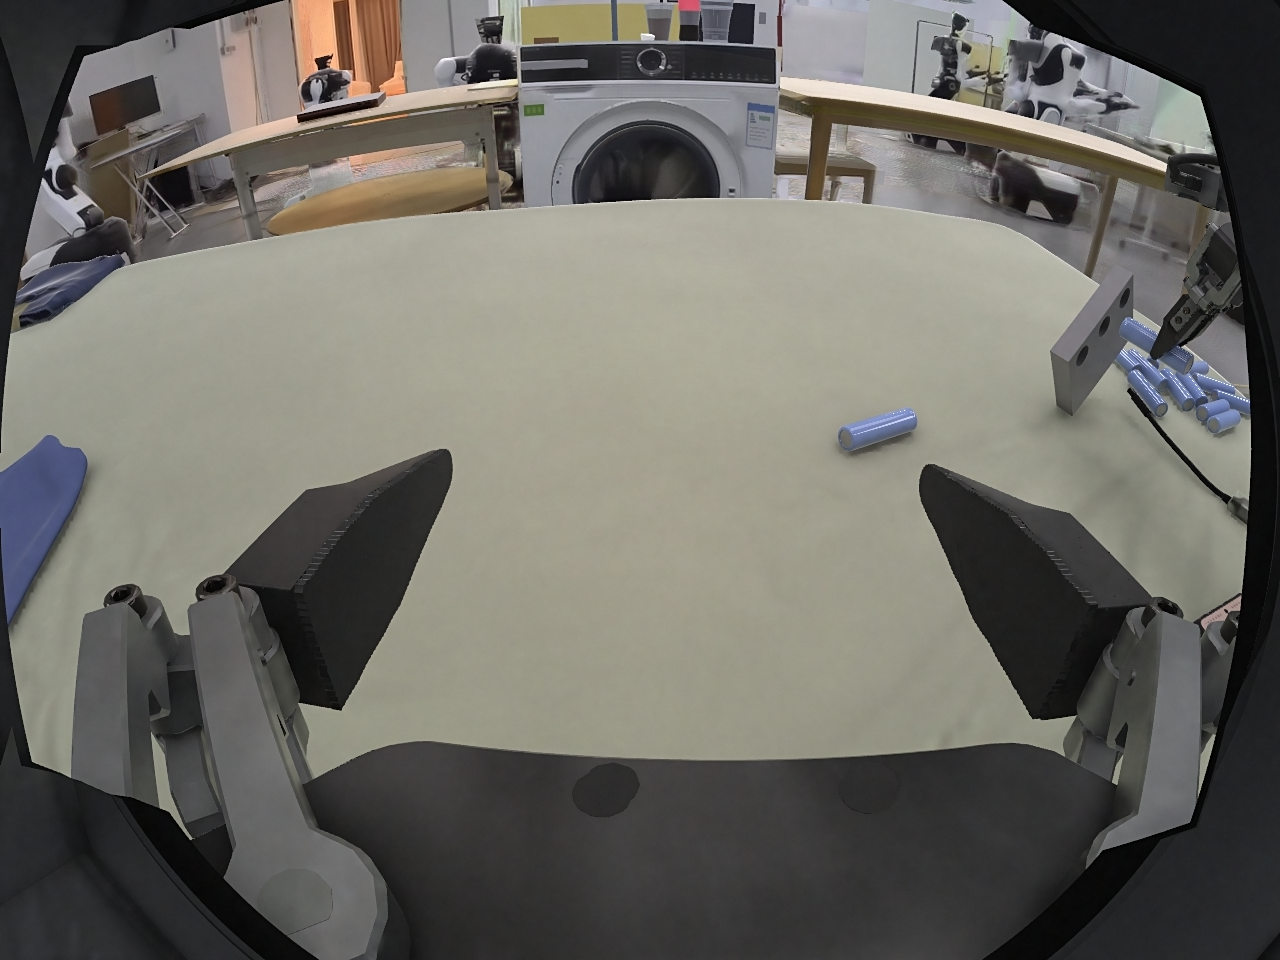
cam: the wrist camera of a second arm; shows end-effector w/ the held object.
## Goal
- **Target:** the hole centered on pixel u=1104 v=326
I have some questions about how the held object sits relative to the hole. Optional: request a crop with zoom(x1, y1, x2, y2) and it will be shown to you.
zoom(1070, 240, 1210, 380)
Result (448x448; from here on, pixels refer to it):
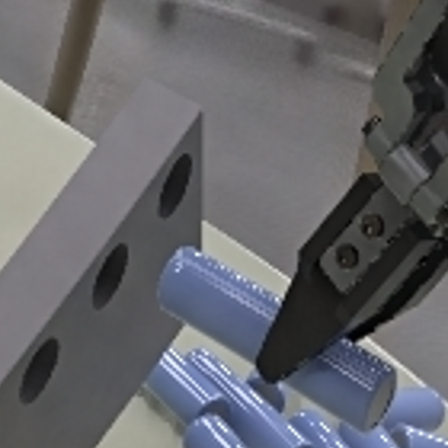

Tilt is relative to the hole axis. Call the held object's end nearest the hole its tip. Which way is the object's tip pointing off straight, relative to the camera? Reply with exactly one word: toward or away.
away

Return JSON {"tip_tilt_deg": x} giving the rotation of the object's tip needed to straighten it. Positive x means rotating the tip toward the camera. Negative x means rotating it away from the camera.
{"tip_tilt_deg": 7.3}

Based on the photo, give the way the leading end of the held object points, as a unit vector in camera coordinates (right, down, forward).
[-0.34, -0.56, 0.75]

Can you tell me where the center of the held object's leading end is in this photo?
(175, 277)

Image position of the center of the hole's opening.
(110, 276)

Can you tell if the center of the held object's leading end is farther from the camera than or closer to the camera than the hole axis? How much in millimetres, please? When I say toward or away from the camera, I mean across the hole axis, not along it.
Hard to tell from this view: somewhere between 21.0 mm closer and 9.0 mm closer. A closer look or another angle would help.

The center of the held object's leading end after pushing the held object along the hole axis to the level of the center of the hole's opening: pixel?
(107, 238)

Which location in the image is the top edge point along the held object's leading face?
(189, 245)

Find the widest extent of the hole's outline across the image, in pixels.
73

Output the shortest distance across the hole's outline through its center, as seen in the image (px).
24

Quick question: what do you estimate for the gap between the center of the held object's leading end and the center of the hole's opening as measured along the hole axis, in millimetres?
21.1

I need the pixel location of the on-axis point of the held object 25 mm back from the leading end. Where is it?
(252, 323)

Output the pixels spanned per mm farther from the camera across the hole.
1.2
